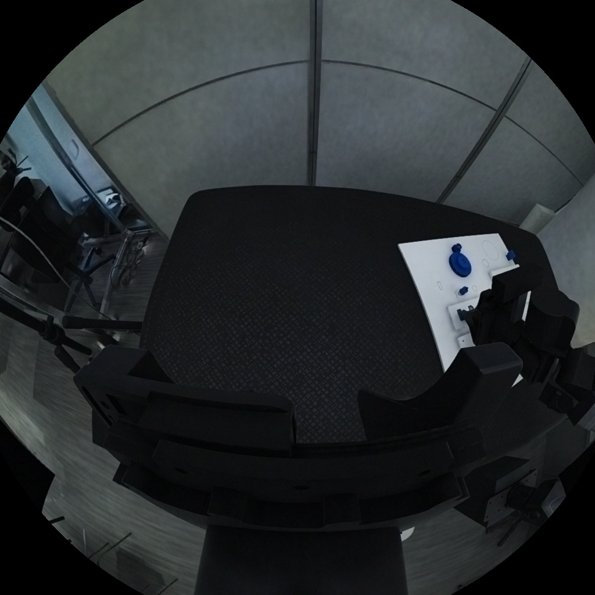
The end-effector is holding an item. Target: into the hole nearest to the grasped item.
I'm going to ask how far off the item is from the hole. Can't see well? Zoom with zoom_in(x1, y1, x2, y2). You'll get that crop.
zoom_in(420, 260, 520, 360)
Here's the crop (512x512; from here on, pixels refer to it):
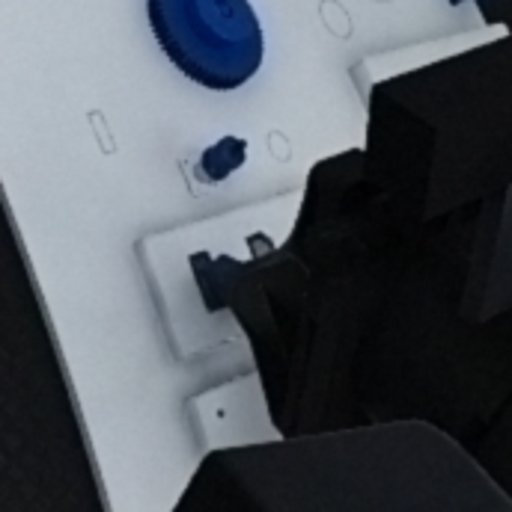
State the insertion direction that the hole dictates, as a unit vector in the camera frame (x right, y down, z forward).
[0.01, 0.38, 0.93]
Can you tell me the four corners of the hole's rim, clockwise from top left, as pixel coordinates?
[193, 260], [205, 256], [222, 301], [210, 306]
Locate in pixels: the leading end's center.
[214, 283]
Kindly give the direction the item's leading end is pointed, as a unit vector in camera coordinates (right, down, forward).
[0.18, 0.10, 0.98]
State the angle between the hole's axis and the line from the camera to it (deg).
43
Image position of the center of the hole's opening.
[208, 281]
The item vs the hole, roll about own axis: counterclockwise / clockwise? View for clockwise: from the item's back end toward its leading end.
Counterclockwise
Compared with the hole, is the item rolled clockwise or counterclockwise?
Counterclockwise
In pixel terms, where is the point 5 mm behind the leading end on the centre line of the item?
[220, 283]
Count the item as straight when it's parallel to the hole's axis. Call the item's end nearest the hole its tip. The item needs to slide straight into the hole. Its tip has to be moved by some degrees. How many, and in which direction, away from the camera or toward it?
15 degrees, toward the camera.
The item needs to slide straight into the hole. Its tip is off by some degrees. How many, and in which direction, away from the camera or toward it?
15 degrees, away from the camera.
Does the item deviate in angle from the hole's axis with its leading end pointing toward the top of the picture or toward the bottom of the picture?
Up
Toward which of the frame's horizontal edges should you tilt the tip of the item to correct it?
Toward the bottom edge
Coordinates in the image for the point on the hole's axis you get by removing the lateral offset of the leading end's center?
[212, 278]
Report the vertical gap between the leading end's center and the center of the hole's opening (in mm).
3.3
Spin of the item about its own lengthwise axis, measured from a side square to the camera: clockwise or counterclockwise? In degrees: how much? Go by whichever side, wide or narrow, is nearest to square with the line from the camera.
35 deg counterclockwise
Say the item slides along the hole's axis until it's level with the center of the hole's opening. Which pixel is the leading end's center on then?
[210, 286]
